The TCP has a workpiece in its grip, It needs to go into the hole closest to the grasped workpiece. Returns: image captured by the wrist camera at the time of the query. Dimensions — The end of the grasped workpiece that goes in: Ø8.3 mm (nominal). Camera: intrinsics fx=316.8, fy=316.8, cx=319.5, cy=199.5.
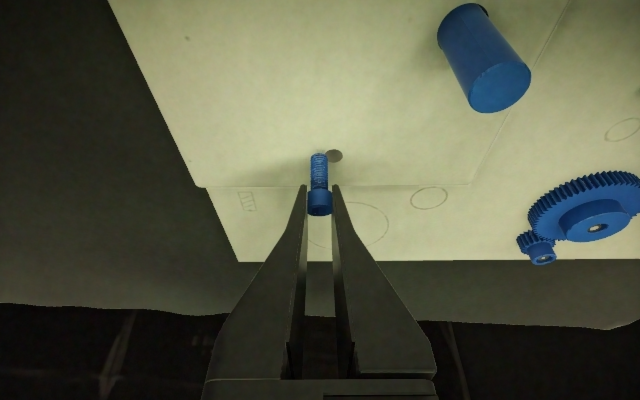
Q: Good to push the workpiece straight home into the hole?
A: No. Tilt the workpiece's back end 11° closer to the camera, pivoting on its leading end. Move the workpiece 7.1 mm right and 1.3 mm farther from the camera. Then slide it straight in.
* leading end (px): (319, 158)
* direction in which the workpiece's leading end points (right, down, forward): [-0.02, -0.89, 0.46]
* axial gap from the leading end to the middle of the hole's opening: 2.2 mm
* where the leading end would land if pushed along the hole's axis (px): (319, 154)
